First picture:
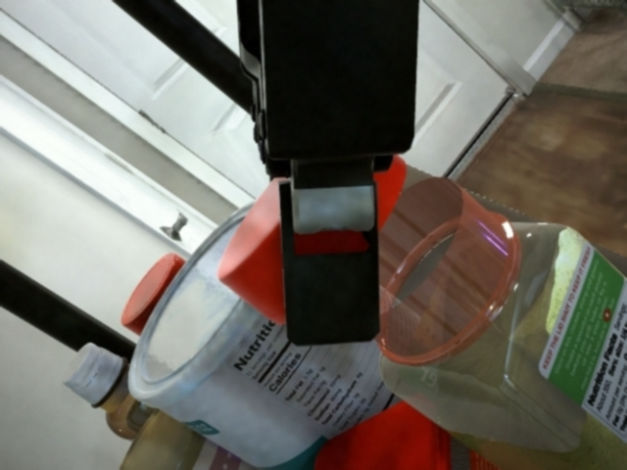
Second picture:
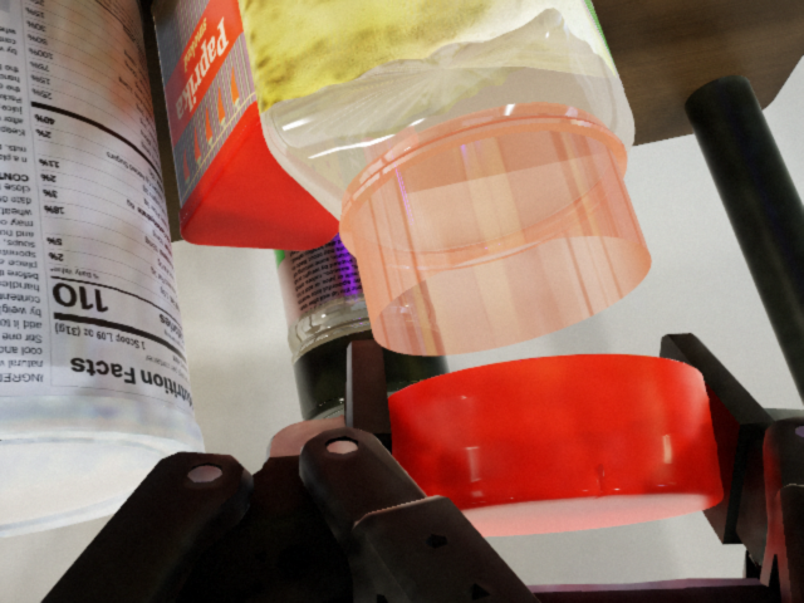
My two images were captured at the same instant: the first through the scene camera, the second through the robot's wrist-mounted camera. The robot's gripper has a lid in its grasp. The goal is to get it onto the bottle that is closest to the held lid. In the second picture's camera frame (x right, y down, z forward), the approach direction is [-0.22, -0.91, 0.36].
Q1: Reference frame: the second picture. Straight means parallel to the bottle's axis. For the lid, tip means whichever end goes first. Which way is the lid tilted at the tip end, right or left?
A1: Right
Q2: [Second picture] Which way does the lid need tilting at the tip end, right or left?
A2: Left
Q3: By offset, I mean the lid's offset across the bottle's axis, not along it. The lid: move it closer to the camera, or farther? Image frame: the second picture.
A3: Closer
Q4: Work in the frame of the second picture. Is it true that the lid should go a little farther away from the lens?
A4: No
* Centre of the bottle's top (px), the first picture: (439, 283)
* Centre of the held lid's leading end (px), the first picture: (337, 239)
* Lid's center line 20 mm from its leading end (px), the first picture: (278, 194)
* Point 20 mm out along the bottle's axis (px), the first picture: (390, 243)
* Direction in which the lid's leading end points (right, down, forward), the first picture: [0.77, 0.59, 0.22]
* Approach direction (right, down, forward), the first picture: [0.73, 0.57, 0.37]
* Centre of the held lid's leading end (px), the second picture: (537, 400)
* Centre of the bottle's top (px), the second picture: (484, 209)
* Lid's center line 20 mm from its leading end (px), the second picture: (551, 518)
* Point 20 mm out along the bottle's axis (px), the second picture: (513, 312)
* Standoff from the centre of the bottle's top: 34 mm
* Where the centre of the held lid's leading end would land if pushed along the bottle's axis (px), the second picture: (488, 228)
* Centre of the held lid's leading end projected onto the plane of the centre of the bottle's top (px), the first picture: (422, 307)
